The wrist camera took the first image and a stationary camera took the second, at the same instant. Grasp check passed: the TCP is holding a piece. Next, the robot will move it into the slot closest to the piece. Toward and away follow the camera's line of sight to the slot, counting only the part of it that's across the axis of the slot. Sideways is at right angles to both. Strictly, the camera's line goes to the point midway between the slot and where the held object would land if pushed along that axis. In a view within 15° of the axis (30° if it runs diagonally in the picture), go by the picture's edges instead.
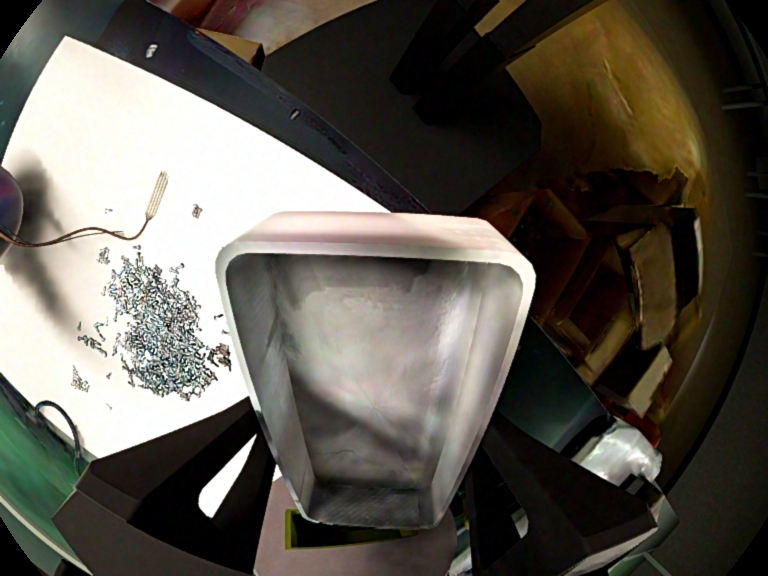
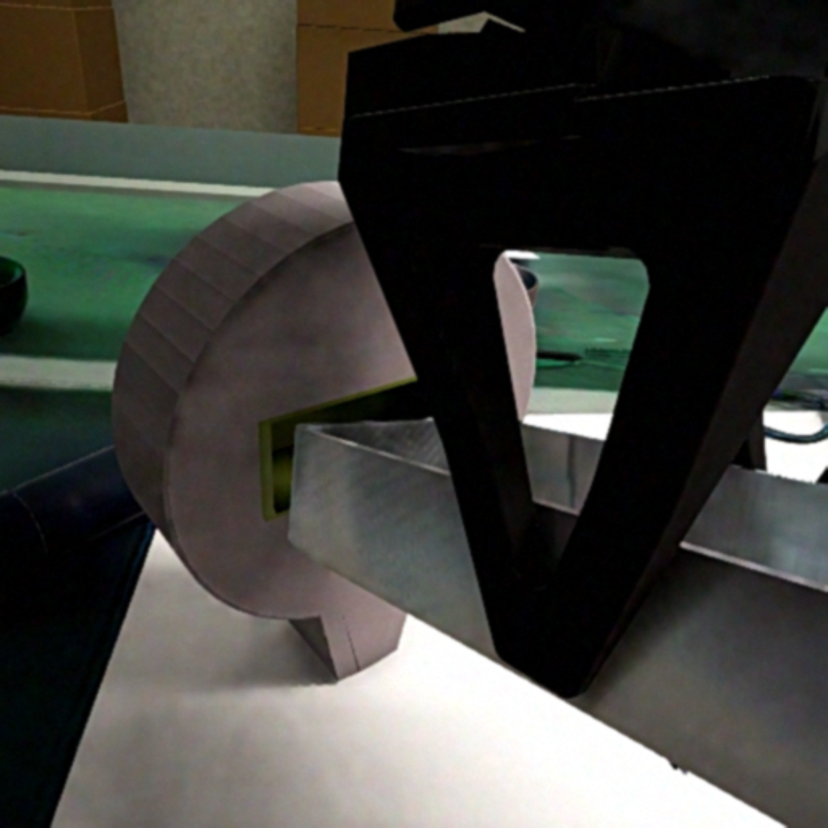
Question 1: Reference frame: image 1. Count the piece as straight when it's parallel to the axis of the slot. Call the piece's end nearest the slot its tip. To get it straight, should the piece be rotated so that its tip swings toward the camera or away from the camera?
Toward the camera
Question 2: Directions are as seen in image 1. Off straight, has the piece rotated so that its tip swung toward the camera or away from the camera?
Away from the camera
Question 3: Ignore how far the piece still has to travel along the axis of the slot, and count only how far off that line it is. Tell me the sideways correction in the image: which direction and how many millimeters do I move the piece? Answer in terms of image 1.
Left, 12.5 mm
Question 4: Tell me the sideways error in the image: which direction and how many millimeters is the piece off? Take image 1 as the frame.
Right, 12.5 mm
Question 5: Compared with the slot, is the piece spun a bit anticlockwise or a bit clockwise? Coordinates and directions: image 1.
clockwise
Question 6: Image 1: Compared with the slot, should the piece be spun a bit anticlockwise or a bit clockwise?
anticlockwise
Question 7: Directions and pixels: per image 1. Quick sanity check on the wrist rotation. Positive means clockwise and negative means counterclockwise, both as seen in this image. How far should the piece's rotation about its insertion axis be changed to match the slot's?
-14°
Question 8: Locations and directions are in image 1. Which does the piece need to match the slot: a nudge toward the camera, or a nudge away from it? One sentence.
It needs a nudge away from the camera.
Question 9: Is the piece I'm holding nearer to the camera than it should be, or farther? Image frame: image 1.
It's nearer than it should be.
